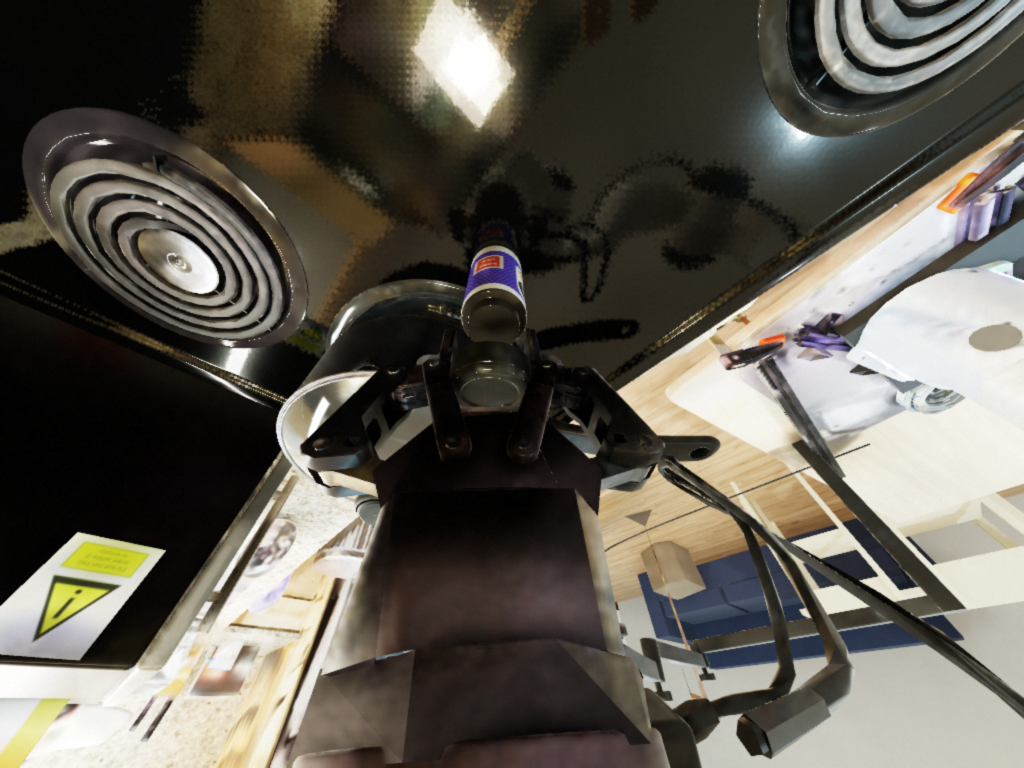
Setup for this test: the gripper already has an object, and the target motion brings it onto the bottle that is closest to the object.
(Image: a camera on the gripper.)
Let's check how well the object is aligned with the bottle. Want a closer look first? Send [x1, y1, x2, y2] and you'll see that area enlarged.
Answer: [420, 290, 560, 430]
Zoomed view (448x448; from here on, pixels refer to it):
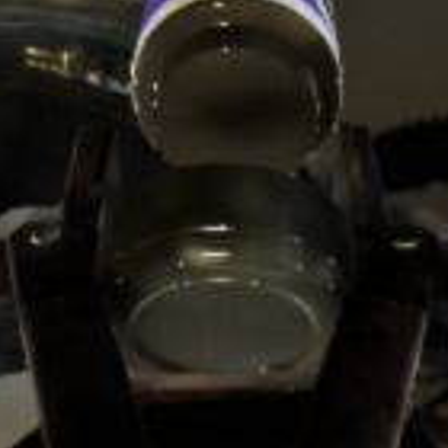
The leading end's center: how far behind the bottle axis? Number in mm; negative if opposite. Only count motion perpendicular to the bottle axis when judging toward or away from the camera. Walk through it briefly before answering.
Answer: Leading end at (227, 246), bottle at (235, 124)
Gap along the axis ≈ 37.7 mm
Pushed straight on, it lands at (232, 133)
Its miss has a component of 8.9 px away from the viewer
Scale that way ≈ 4.3 px/mm
Offset = 8.9 / 4.3 = 2.1 mm
Final answer: 2.1
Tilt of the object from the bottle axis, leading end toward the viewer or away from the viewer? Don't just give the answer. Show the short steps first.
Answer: Leading end at (227, 246)
10 mm back along its center line: (225, 293)
If it were straight, that would be at (225, 283)
The difference has a component of 12.0 px away from the viewer
At about 4.58 px/mm, that's 12.0 / 4.58 = 2.6 mm
Its back end leans asin(2.6 / 10) = 15° that way, so its leading end points toward the viewer
Final answer: Toward
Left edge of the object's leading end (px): (99, 241)
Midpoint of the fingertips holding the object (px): (230, 160)
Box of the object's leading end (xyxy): [100, 160, 353, 315]
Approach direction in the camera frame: [-0.03, -0.65, 0.76]
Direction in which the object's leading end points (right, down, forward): [-0.01, -0.83, 0.56]
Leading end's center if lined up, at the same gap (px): (231, 237)
